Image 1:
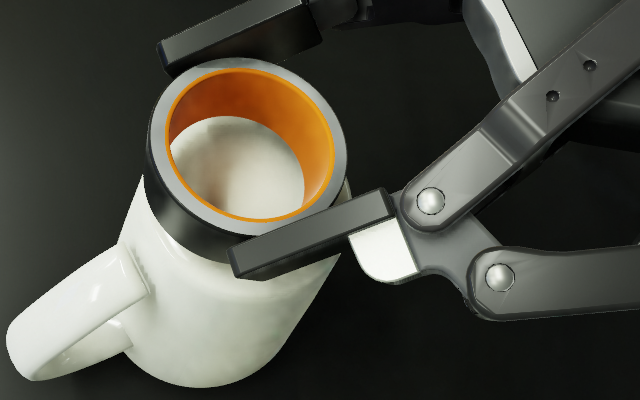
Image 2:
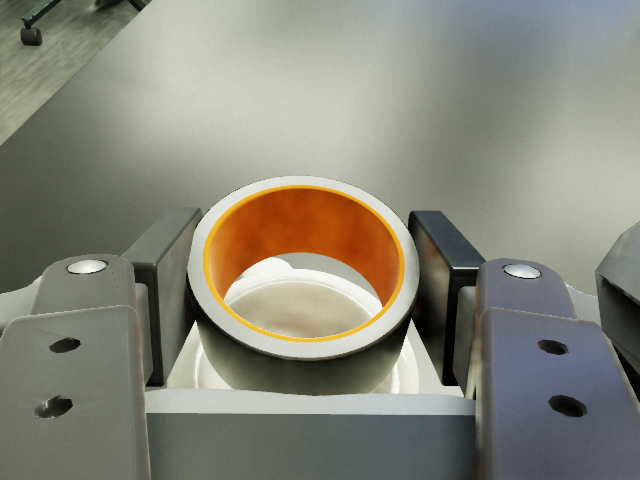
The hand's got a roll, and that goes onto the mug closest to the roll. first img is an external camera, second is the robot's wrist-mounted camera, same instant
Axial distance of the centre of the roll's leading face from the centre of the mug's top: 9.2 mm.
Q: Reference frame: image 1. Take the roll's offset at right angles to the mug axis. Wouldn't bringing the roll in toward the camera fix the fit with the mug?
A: No

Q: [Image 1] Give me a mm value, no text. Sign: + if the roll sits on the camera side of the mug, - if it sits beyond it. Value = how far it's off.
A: 3.9

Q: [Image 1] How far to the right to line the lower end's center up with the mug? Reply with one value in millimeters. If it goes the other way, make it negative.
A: 6.0
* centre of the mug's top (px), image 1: [254, 191]
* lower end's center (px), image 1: [235, 179]
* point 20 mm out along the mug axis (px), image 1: [271, 159]
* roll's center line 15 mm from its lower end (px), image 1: [246, 153]
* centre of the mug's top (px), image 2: [295, 363]
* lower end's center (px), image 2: [302, 316]
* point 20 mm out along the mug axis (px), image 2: [299, 317]
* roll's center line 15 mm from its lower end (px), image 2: [306, 278]
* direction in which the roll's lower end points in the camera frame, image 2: [-0.08, 0.65, 0.76]
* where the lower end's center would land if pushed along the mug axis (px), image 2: [301, 337]
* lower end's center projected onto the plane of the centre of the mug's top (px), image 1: [229, 193]

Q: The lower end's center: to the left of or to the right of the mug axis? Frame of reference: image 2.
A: right

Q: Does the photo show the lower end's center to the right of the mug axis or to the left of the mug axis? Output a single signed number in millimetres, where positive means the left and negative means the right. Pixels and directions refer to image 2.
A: -0.7
